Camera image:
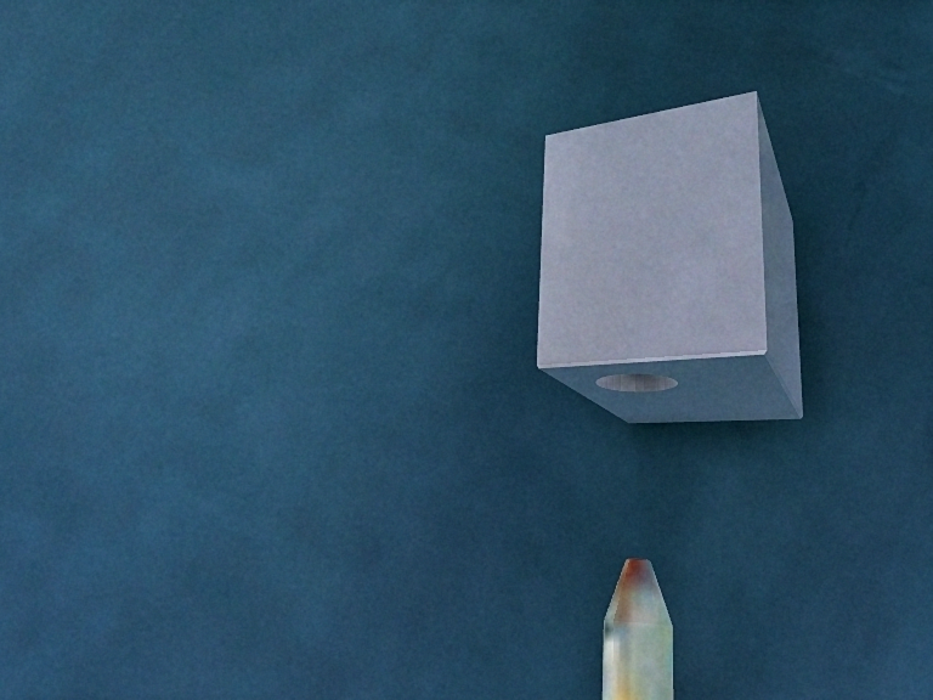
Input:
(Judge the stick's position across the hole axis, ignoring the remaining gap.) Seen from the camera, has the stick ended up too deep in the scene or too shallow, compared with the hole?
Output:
Too shallow
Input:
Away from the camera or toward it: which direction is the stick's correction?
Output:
Away from the camera.
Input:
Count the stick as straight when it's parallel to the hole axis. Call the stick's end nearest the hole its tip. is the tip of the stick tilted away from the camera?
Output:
yes
